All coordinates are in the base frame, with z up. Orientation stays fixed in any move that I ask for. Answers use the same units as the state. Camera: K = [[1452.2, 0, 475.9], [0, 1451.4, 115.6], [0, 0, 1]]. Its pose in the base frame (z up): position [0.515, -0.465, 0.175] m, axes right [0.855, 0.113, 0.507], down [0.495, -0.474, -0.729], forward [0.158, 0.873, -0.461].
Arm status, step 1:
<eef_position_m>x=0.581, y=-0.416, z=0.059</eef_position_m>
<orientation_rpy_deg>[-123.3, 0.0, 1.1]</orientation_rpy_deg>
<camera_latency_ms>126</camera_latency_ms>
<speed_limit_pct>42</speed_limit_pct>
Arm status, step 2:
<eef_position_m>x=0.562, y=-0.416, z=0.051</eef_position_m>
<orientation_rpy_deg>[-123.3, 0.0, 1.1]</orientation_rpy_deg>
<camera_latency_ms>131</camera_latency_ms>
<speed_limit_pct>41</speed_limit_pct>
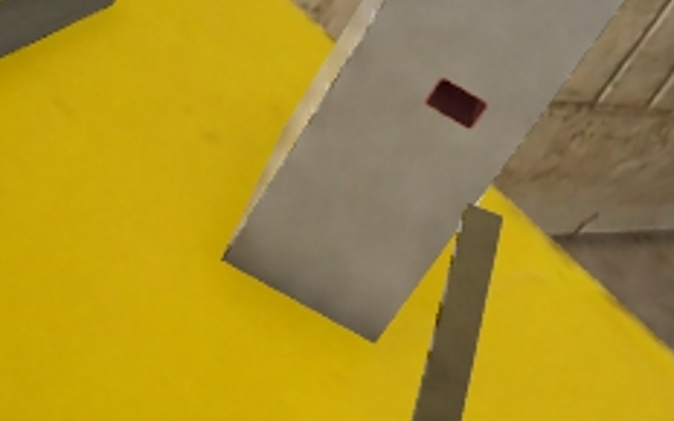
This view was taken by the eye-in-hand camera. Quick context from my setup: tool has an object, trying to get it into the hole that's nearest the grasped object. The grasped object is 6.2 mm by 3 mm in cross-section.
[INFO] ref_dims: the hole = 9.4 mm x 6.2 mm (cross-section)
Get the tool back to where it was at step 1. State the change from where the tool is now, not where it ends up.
x=0.019, y=0.000, z=0.008
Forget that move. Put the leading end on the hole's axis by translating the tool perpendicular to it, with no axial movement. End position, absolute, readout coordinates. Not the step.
x=0.554, y=-0.416, z=0.047
